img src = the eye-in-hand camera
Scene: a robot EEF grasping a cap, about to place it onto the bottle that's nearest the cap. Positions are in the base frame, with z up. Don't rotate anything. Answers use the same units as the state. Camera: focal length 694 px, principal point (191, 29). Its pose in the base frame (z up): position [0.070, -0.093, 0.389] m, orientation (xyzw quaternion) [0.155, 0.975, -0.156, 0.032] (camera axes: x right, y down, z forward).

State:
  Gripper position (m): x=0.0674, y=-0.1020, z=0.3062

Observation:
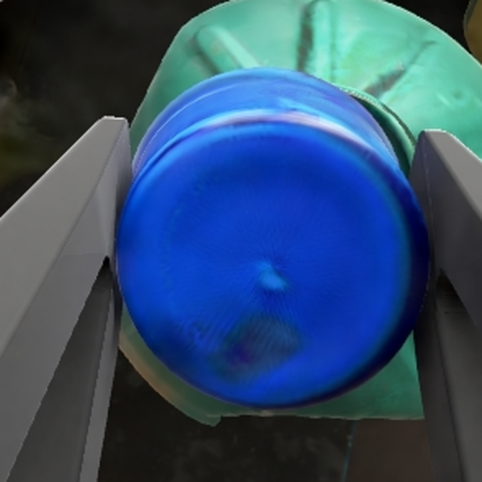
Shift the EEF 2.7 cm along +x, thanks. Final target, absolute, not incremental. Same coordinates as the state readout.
x=0.0944, y=-0.1020, z=0.3062
